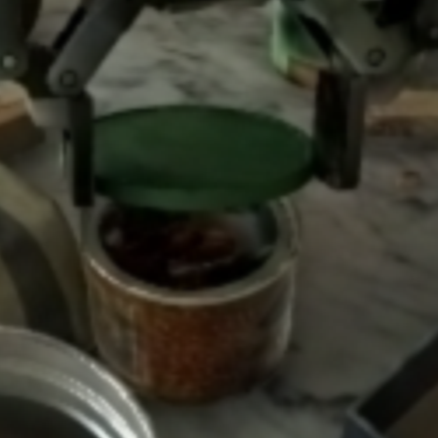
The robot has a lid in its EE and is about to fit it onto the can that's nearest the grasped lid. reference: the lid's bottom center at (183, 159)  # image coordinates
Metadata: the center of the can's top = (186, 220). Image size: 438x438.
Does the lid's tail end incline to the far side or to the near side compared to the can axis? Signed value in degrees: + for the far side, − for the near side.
+17
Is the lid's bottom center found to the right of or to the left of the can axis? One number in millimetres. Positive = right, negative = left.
-0.5
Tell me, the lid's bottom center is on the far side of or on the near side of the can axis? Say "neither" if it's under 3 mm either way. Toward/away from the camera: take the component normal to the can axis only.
neither
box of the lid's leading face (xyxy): [61, 120, 314, 210]
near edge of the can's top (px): (187, 301)
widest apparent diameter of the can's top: 224 px
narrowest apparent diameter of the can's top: 147 px
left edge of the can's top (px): (76, 220)
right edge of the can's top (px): (303, 219)
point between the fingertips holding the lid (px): (207, 221)
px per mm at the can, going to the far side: 1.7
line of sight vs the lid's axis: 69 degrees
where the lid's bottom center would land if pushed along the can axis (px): (184, 218)
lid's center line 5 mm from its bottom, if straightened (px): (183, 149)
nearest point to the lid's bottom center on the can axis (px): (185, 161)
